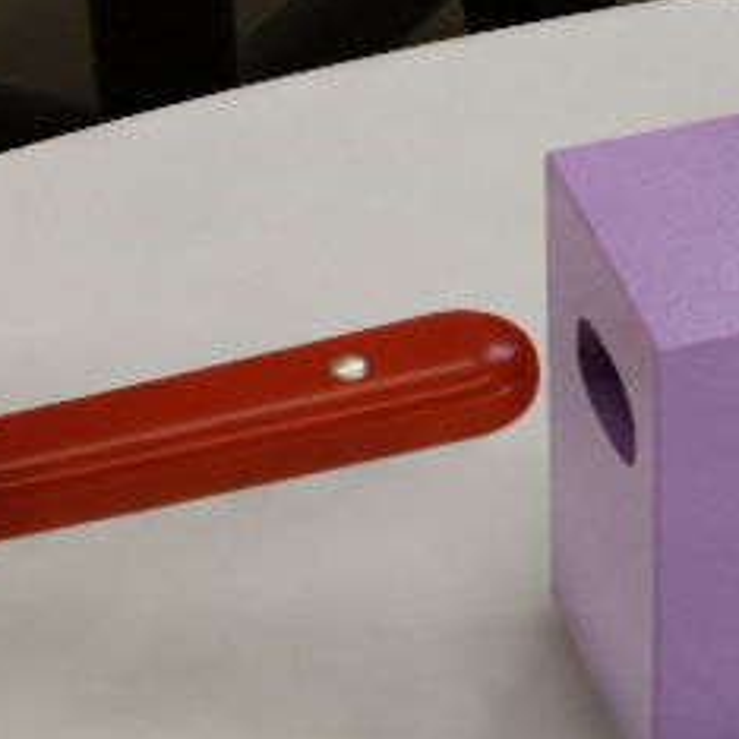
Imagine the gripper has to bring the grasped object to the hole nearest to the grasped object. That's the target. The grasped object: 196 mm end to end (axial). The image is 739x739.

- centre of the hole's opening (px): [605, 391]
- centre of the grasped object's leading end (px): [536, 355]
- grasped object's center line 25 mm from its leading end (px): [305, 414]
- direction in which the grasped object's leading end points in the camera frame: [0.96, -0.24, 0.15]
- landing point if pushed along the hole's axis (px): [600, 342]
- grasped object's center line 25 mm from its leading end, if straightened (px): [305, 403]
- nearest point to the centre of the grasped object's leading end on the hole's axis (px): [541, 404]

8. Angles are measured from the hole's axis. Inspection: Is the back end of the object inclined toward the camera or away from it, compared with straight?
The back end is inclined 3° away from the camera.

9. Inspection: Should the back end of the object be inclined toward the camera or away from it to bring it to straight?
The back end should be inclined 3° toward the camera.

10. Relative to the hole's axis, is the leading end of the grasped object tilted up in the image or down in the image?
up

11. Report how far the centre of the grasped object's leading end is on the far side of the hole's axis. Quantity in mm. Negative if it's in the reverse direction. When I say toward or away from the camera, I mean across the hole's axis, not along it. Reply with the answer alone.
-2.0
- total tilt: 4 degrees
